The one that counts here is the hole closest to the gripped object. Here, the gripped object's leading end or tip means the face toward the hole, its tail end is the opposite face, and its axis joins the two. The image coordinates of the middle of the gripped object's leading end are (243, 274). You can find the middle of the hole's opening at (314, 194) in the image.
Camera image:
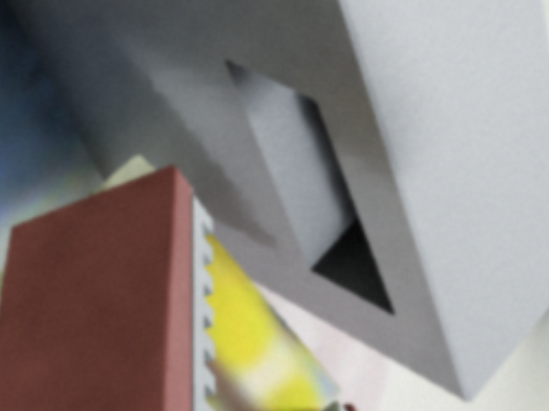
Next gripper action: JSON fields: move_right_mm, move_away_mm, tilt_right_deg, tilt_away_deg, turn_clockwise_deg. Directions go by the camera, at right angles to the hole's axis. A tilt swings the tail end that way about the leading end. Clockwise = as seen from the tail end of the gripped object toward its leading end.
{"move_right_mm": -0.2, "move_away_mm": -0.3, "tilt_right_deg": 6, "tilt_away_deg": -16, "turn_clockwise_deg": 24}
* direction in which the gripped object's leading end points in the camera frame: [0.75, -0.66, 0.06]
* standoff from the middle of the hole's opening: 13 mm
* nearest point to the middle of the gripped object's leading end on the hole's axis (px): (242, 272)
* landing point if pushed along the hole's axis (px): (315, 197)
